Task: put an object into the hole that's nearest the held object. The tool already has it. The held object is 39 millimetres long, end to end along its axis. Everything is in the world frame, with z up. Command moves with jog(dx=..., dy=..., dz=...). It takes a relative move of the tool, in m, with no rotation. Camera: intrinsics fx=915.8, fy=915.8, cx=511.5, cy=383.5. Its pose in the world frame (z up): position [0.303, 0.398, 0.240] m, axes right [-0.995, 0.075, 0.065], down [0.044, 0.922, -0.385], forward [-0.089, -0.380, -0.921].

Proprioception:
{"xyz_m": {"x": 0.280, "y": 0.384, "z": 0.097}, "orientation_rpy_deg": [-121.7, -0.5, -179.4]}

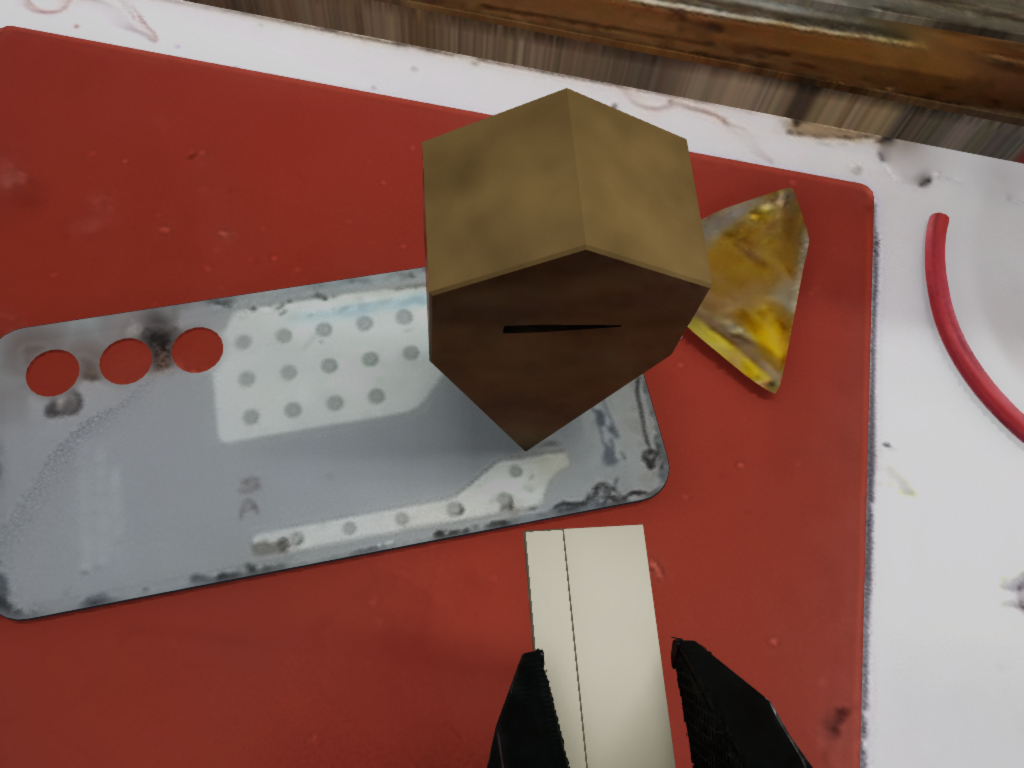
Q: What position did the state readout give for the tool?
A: {"x": 0.280, "y": 0.384, "z": 0.097}
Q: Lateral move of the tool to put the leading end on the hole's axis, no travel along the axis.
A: jog(dx=0.000, dy=0.000, dz=-0.002)
